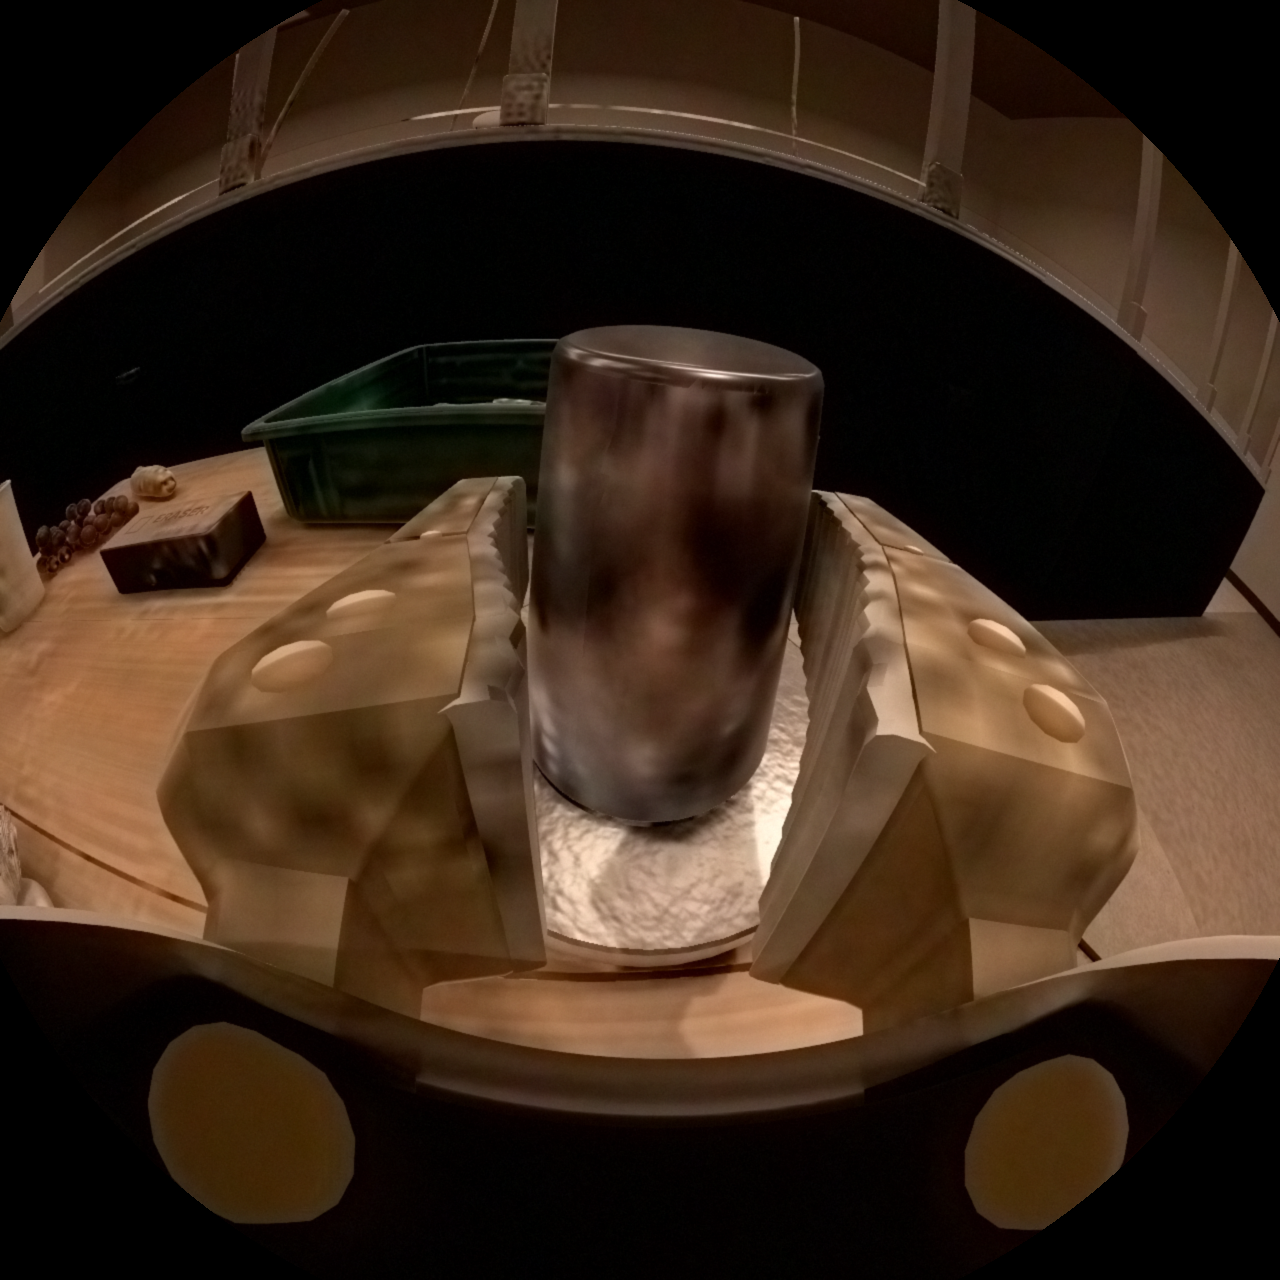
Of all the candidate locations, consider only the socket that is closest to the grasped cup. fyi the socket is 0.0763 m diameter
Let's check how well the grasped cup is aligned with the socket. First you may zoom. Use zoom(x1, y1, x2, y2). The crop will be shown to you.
zoom(200, 300, 930, 1030)
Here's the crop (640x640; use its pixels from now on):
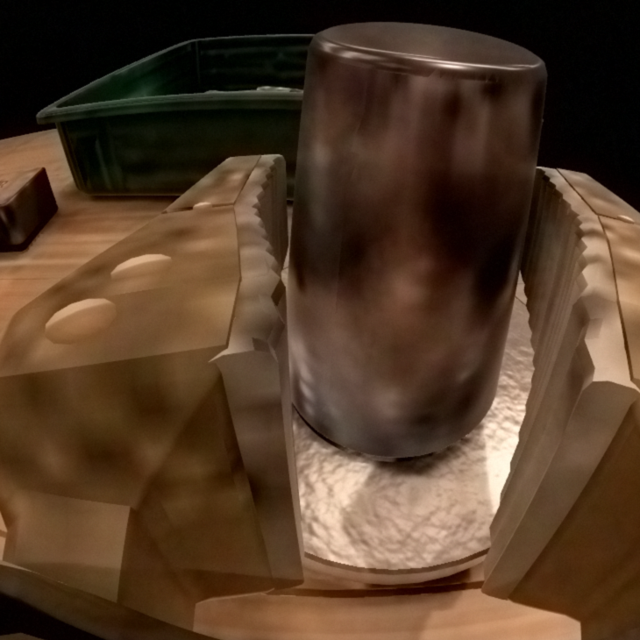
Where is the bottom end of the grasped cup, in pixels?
(391, 359)
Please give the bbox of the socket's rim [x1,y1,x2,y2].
[286, 299, 490, 461]
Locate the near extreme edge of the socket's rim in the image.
(377, 460)
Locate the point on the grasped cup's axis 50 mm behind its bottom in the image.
(406, 242)
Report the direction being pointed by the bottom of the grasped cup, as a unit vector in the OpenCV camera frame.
[-0.07, 0.72, 0.69]
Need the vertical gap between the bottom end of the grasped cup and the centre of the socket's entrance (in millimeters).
10.3 mm
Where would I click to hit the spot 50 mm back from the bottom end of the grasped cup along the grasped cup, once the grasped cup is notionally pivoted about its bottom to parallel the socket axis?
(407, 239)
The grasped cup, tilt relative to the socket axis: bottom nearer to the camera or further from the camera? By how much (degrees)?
Further, 1 degree
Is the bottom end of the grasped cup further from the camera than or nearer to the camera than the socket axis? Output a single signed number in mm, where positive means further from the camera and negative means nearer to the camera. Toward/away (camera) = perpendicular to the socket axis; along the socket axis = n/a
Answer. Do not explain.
-4.3
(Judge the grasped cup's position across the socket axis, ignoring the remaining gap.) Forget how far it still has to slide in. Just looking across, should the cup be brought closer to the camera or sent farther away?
farther away
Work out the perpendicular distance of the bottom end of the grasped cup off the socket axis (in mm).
4.3 mm
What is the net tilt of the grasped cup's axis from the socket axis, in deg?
1 degree
